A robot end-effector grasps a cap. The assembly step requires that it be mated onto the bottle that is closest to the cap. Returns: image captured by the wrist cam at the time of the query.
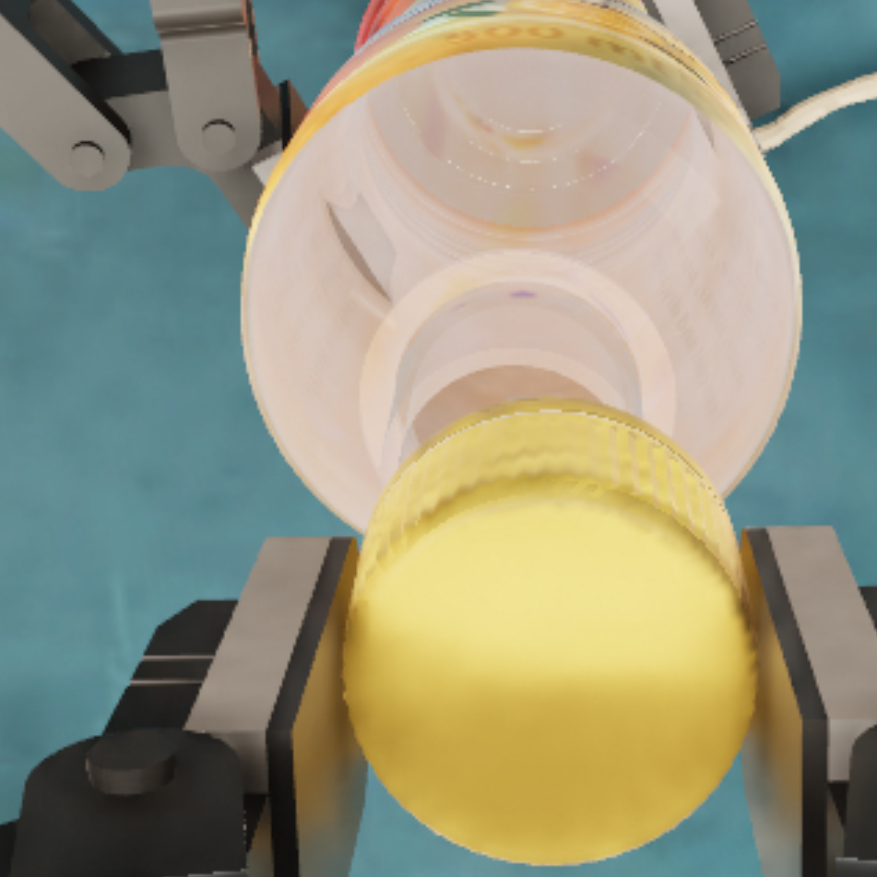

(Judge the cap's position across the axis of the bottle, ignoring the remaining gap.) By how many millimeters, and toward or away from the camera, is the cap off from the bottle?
1.9 mm toward the camera.

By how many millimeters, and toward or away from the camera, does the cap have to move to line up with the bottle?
1.9 mm away from the camera.

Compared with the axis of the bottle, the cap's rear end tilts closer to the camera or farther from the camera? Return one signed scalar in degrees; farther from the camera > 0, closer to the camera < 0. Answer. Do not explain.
-4.0

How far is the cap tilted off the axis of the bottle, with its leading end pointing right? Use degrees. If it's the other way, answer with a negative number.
-0.5

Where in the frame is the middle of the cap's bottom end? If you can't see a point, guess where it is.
[549, 579]

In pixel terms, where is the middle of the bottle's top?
[514, 476]

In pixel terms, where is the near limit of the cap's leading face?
[558, 396]

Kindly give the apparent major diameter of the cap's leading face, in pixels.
380

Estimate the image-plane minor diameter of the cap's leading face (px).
357

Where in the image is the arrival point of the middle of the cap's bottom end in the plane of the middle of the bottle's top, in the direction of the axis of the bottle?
[552, 458]

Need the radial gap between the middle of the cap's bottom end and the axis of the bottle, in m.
0.0039
